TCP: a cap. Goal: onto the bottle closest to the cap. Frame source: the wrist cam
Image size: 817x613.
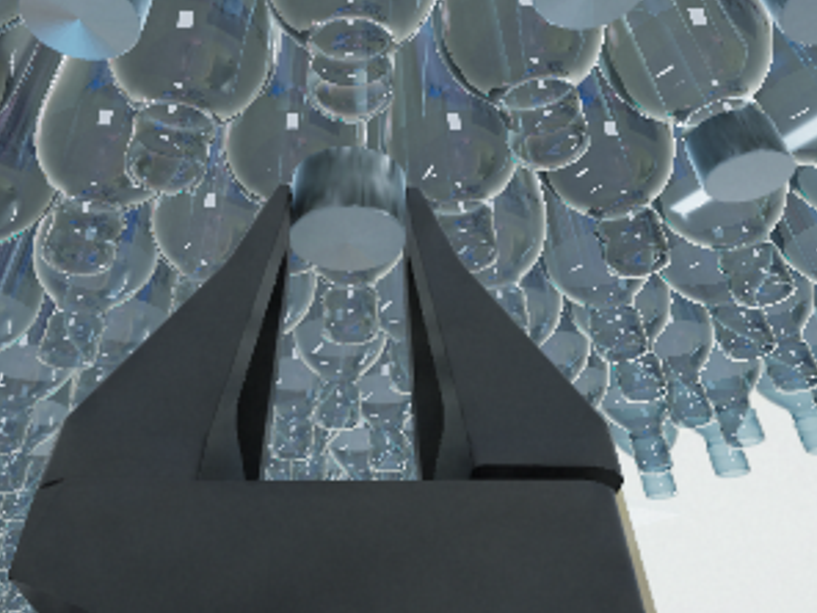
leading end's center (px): x=349, y=181
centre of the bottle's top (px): x=350, y=94
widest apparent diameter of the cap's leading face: 112 px
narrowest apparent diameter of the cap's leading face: 67 px
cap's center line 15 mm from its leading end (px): x=347, y=234
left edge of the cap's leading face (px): x=292, y=181
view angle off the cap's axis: 54 deg
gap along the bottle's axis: 28.0 mm
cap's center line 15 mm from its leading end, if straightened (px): x=349, y=234
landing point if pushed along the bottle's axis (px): x=349, y=98
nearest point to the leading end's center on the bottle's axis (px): x=350, y=177
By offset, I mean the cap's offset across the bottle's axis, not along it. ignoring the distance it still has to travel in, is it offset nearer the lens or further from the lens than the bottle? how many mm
further from the lens, 1.9 mm
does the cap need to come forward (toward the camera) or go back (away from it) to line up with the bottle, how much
forward, 1.9 mm
